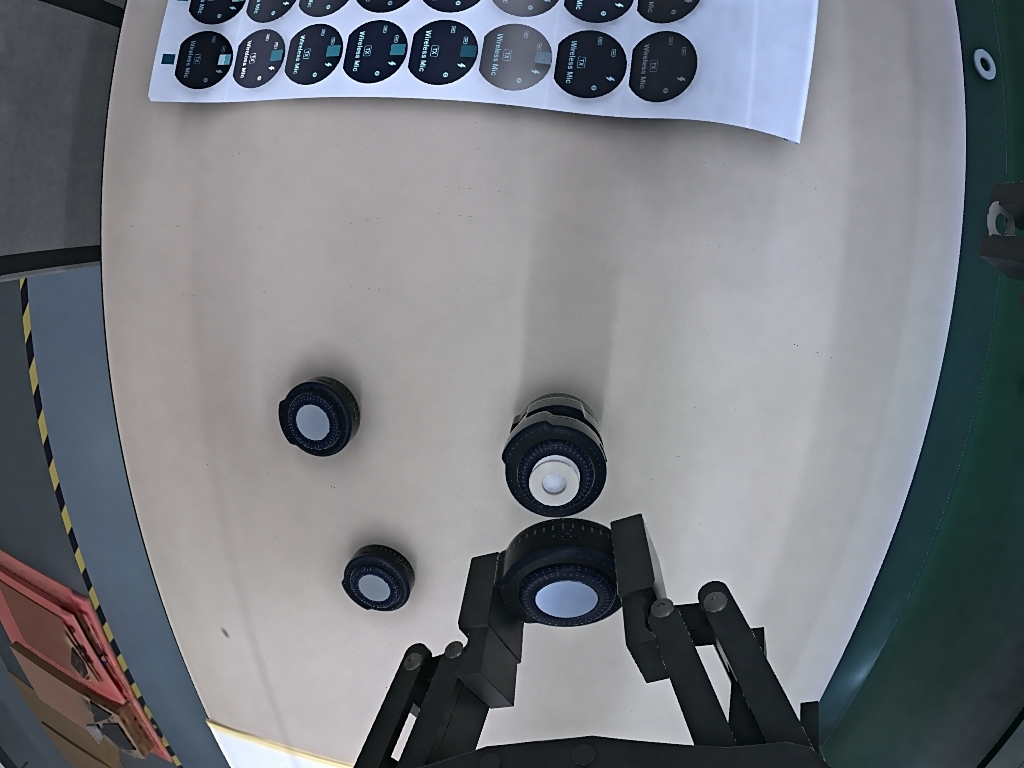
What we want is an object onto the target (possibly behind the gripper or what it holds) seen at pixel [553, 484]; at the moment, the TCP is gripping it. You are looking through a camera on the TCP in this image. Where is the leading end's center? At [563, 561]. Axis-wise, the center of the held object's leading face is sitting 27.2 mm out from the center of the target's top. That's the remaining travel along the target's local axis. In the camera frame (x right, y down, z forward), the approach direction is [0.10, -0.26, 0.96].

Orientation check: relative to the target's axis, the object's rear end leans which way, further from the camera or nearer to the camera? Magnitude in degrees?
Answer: further, 14.2°
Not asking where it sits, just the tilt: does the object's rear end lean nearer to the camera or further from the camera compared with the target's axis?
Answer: further
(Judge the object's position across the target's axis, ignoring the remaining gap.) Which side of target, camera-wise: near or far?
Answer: Far.
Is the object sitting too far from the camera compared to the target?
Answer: Yes
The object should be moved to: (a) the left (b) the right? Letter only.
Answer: a
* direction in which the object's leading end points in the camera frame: [0.08, -0.49, 0.87]
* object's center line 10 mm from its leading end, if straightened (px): [562, 586]
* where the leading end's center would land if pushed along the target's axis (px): [564, 507]
